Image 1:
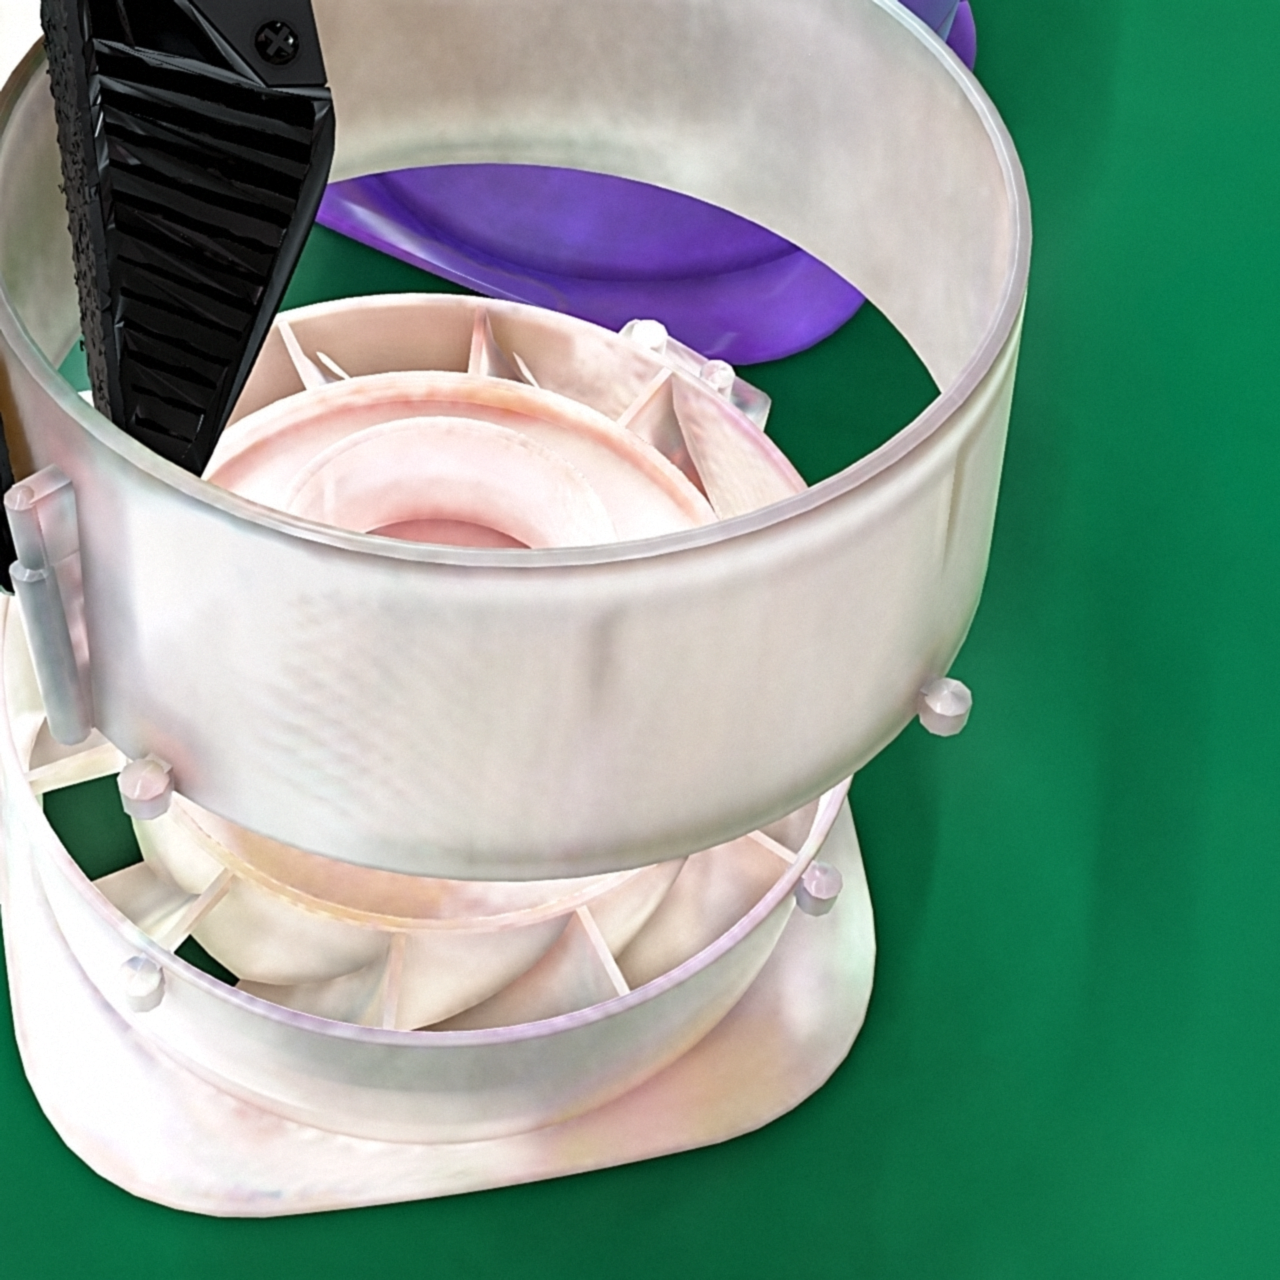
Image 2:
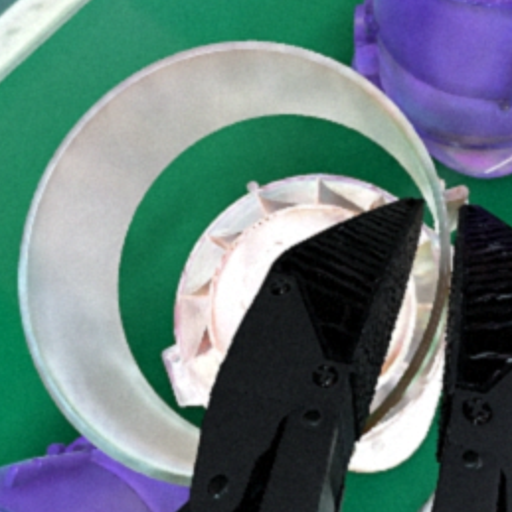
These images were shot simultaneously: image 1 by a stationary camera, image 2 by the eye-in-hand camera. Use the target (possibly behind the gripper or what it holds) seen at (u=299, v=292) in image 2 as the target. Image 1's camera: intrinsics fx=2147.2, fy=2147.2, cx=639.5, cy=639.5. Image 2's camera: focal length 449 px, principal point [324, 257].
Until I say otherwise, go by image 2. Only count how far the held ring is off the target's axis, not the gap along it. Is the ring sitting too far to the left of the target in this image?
Yes
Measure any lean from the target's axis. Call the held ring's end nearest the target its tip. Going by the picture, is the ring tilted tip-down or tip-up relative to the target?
tip-up
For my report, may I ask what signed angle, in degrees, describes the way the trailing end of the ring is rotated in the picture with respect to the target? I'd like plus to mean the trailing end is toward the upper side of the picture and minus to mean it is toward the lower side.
-8°
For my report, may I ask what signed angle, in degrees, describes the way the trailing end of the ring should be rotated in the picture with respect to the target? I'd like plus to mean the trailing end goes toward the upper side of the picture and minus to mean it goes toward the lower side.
+8°
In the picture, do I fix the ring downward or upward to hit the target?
Fix it downward in the picture.
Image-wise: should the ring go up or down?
Down
